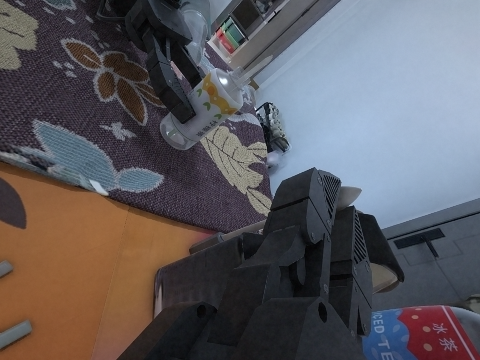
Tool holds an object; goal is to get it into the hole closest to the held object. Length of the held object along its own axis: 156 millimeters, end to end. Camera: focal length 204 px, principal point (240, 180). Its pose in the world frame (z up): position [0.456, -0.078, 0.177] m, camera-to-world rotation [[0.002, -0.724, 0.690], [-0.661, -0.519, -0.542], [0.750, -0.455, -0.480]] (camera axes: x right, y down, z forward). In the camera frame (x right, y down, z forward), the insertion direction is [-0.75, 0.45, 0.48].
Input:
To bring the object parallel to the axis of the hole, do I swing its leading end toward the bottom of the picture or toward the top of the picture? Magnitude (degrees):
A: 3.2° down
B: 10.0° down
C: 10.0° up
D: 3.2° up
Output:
A

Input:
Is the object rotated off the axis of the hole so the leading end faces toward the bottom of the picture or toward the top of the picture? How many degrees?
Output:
Up, 3.2°

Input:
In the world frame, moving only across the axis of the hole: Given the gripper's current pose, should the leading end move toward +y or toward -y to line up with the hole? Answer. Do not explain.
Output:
-y

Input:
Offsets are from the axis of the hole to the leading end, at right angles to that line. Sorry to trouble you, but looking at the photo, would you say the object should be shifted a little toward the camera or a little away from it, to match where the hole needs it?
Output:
away

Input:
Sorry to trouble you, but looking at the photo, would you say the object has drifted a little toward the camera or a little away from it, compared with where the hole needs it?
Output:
toward

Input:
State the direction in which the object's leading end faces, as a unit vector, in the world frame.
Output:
[0.09, -0.02, -1.00]

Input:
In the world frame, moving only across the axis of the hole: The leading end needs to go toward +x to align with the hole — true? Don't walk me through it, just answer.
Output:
Yes

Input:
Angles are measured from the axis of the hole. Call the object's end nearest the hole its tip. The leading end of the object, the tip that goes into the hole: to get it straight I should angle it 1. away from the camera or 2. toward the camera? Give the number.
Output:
2

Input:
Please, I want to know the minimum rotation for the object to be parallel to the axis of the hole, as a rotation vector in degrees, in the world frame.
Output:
[1, 5, 0]
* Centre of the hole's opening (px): (222, 238)
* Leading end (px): (223, 238)
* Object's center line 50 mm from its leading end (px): (255, 227)
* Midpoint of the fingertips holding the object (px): (331, 199)
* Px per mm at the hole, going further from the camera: 0.5
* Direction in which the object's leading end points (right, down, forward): [-0.73, 0.40, 0.55]
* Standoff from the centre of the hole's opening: 0.0060 m
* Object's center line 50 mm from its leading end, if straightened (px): (256, 223)
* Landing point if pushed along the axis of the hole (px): (220, 240)
